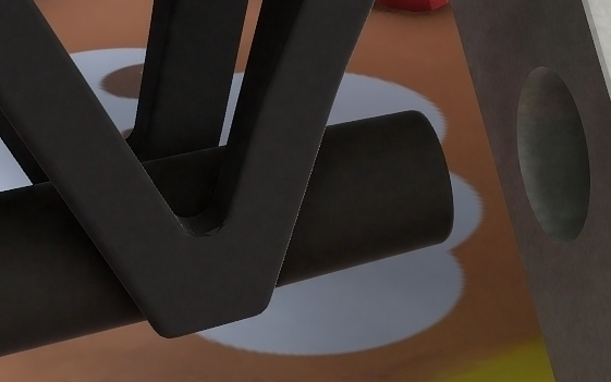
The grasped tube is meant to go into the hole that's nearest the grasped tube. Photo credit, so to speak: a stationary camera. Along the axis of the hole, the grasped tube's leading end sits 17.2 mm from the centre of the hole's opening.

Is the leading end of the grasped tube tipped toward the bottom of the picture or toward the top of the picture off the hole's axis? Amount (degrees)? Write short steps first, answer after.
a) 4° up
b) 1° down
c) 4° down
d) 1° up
Leading end at (431, 175)
50 mm back along its center line: (61, 260)
If it were straight, that would be at (60, 231)
The difference has a component of 28.7 px toward the bottom of the picture
At about 7.97 px/mm, that's 28.7 / 7.97 = 3.6 mm
Its rear end leans asin(3.6 / 50) = 4° that way, so its leading end points toward the top of the picture
=> a
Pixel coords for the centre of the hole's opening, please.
(552, 155)
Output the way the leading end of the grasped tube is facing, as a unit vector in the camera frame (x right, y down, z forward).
[0.93, -0.23, 0.28]
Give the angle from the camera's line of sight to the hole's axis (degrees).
67°
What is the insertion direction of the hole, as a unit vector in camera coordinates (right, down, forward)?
[0.93, -0.16, 0.35]
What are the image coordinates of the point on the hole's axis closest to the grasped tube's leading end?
(432, 173)
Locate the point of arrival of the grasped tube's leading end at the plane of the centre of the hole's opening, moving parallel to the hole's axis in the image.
(551, 157)
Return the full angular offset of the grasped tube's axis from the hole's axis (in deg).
6°
